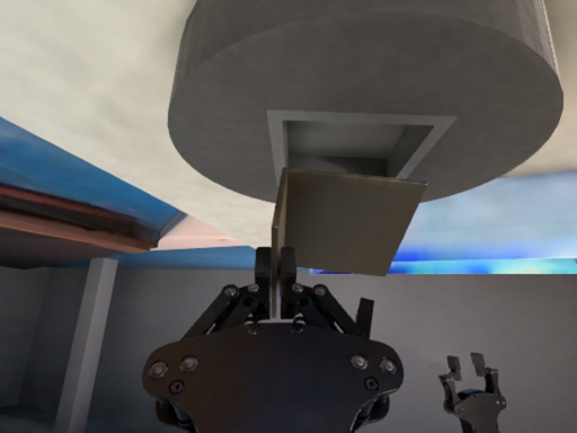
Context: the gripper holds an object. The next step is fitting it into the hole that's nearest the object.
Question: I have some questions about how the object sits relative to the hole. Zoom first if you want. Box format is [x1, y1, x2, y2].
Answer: [220, 60, 510, 350]
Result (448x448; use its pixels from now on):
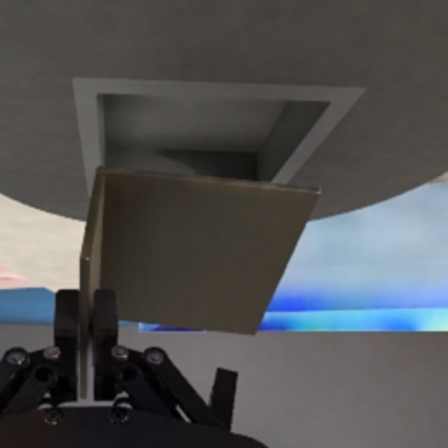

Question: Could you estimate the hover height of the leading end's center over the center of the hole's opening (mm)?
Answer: 42 mm

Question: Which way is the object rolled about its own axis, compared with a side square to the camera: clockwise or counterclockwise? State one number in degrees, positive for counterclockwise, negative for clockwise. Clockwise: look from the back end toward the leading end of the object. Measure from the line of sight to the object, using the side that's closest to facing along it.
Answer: -9

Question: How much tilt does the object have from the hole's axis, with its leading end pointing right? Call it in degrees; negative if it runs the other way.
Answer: -1

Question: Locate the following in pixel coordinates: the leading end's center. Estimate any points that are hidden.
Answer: (187, 259)

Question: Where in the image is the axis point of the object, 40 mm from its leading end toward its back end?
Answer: (188, 354)

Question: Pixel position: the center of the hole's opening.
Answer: (193, 156)

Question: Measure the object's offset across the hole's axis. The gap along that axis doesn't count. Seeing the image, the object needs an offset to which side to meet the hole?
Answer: The right

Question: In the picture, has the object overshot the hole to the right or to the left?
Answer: It has overshot to the left.

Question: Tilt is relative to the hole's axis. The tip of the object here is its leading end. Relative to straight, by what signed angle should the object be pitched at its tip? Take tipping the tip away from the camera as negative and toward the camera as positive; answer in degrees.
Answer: +28°

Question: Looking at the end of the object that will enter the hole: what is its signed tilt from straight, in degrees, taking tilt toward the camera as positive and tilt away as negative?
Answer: -28°

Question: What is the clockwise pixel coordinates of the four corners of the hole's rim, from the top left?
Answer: (96, 93), (332, 101), (258, 198), (102, 192)

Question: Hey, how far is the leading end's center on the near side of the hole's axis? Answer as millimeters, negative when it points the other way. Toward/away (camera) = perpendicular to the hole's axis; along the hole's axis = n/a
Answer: 1

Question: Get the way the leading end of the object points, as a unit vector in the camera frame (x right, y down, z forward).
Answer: [0.10, -0.72, 0.69]

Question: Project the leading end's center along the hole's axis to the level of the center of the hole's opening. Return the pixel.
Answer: (188, 155)

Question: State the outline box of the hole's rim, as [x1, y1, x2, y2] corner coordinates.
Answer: [96, 93, 332, 198]
